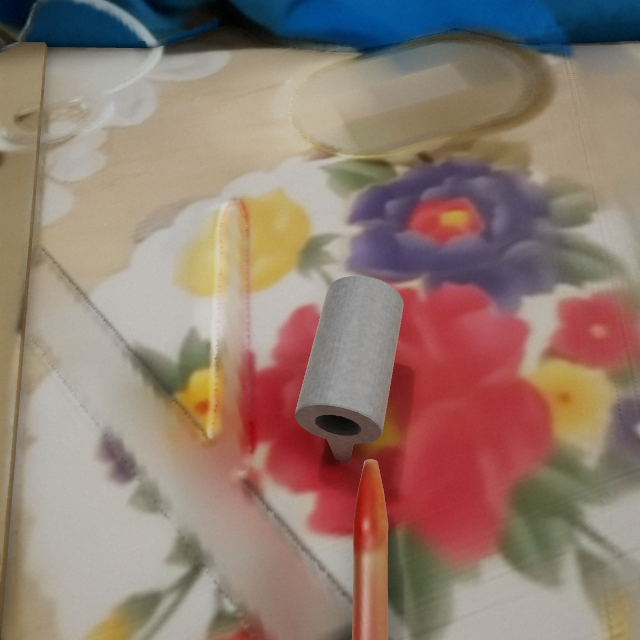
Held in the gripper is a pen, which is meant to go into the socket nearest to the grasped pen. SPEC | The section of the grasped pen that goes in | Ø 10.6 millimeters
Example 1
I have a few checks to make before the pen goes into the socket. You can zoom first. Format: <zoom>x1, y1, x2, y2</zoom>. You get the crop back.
<zoom>250, 390, 460, 600</zoom>
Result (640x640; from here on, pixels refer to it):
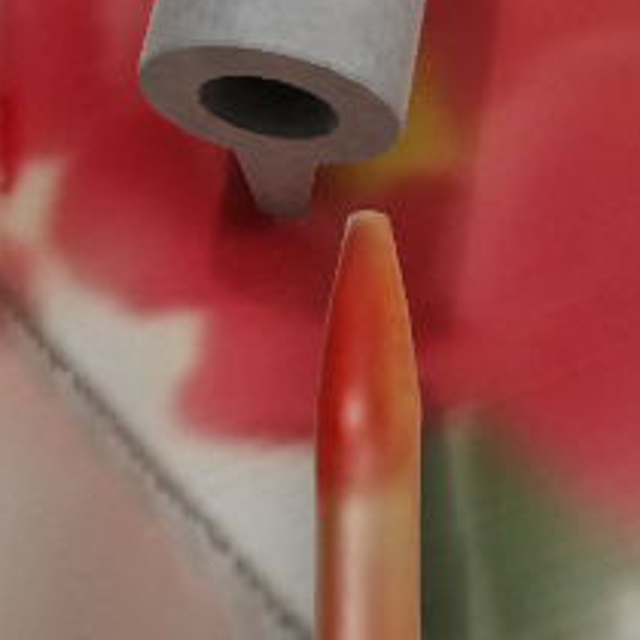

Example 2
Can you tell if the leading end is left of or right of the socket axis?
Right

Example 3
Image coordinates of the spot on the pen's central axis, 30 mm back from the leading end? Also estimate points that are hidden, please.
[367, 517]

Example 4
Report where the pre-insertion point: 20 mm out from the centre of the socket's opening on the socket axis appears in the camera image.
[229, 287]

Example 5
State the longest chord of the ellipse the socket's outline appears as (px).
143 px

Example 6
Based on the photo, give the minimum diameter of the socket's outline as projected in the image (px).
56 px

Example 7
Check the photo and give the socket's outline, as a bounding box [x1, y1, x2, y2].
[197, 75, 338, 139]

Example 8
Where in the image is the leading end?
[368, 218]

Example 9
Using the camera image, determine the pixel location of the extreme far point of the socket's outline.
[264, 135]

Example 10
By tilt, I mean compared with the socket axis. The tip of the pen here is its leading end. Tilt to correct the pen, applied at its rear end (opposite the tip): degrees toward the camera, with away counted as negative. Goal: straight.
-2°

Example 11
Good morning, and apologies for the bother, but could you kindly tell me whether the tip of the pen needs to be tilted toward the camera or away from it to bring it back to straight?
Toward

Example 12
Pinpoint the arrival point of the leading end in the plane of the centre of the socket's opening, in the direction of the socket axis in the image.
[382, 141]

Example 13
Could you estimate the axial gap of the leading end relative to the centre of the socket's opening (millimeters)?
8.8 mm

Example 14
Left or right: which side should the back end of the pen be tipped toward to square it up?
Left

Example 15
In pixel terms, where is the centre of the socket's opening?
[267, 108]
